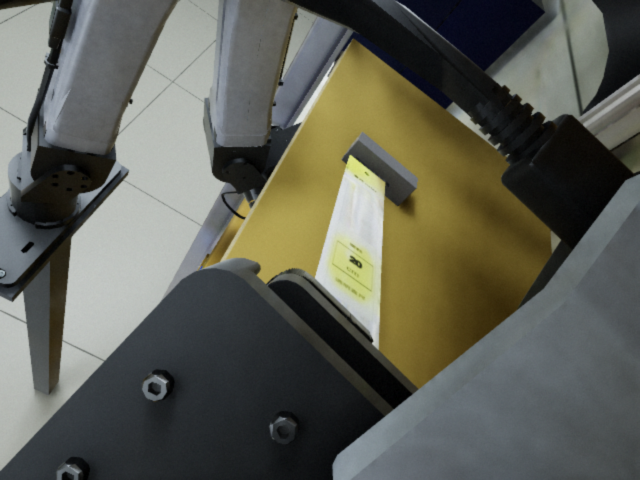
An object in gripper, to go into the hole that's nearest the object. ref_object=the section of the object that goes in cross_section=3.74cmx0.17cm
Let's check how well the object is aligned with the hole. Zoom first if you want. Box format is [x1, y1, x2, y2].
[290, 110, 420, 240]
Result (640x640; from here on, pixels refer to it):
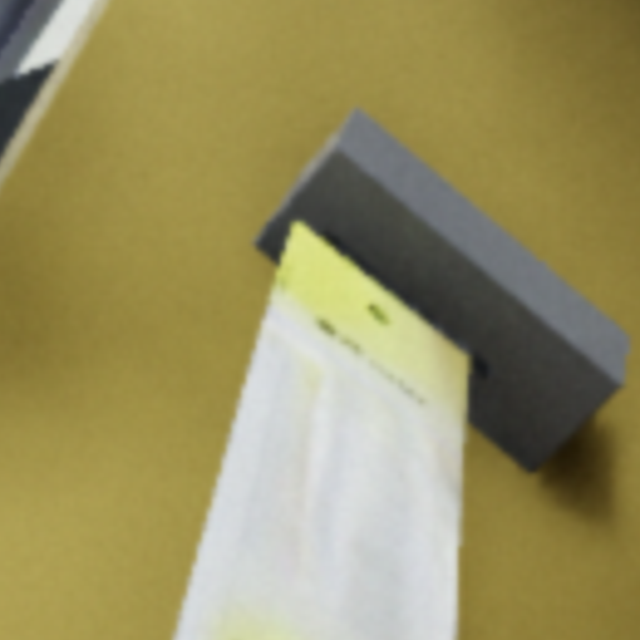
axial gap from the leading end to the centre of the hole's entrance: 1.3 cm
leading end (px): (382, 291)
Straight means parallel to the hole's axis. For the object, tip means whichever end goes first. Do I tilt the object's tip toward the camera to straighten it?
Yes.
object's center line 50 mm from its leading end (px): (365, 408)
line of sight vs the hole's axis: 22°
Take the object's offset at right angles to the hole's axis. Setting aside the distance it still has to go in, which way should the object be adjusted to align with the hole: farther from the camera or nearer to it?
Farther
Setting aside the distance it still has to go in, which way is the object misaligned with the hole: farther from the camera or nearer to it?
Nearer
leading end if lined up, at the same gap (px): (396, 332)
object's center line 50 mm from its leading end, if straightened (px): (333, 411)
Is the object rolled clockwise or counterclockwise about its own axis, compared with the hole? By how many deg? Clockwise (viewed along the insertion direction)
0°
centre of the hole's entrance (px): (406, 305)
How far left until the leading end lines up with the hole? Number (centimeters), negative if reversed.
-0.5
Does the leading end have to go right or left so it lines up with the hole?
right
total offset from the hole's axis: 0.7 cm
